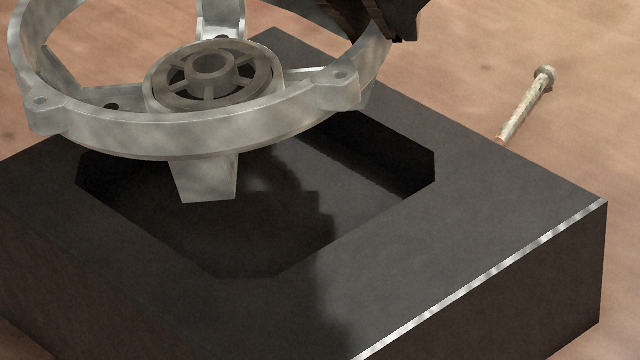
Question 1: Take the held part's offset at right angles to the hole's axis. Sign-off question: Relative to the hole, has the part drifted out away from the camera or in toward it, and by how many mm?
Out away from the camera, 10.4 mm
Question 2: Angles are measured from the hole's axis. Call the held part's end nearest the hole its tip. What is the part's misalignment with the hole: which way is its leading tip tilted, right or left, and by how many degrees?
Right, 5 degrees
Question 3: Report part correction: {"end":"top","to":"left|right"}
{"end":"top","to":"right"}
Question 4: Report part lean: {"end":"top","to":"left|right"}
{"end":"top","to":"left"}
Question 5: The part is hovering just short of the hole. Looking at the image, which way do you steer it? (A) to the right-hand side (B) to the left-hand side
A
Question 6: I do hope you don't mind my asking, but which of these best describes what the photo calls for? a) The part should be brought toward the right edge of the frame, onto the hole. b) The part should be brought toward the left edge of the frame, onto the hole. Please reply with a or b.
a
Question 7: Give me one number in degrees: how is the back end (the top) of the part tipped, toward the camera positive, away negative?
+3°
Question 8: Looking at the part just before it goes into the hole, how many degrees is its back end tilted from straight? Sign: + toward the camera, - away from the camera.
+3°
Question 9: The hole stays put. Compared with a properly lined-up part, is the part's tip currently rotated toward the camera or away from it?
The tip is rotated 3° away from the camera.
